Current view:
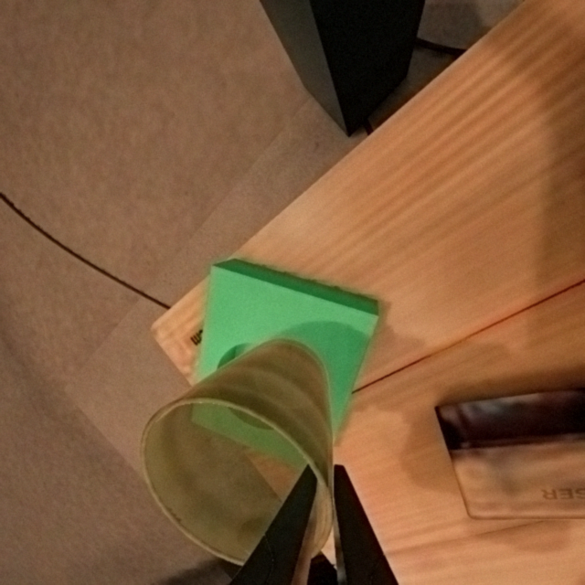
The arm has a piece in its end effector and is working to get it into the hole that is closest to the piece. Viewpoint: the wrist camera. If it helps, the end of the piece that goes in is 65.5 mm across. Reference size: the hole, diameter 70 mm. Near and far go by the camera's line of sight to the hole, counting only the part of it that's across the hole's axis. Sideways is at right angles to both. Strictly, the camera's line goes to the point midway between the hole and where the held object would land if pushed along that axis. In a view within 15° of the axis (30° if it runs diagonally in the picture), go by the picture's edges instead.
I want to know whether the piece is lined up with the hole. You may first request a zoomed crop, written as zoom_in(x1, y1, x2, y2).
zoom_in(190, 260, 480, 550)
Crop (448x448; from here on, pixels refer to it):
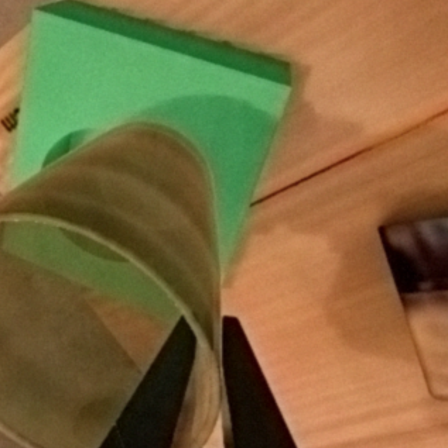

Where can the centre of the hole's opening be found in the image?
[107, 197]

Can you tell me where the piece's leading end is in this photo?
[151, 176]

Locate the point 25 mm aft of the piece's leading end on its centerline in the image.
[132, 213]

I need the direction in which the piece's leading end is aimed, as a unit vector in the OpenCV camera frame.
[0.27, -0.26, 0.93]

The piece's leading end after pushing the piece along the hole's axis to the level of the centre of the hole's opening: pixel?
[154, 171]

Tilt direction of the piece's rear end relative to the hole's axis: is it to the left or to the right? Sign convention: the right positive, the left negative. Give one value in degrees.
0

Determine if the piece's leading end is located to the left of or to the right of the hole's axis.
Right

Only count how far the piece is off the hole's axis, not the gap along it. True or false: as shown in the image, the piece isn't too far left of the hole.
True

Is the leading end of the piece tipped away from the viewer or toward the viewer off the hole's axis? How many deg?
0°

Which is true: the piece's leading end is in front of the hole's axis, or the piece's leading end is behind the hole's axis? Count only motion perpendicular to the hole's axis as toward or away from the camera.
In front

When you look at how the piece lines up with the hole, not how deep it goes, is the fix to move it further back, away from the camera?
Yes
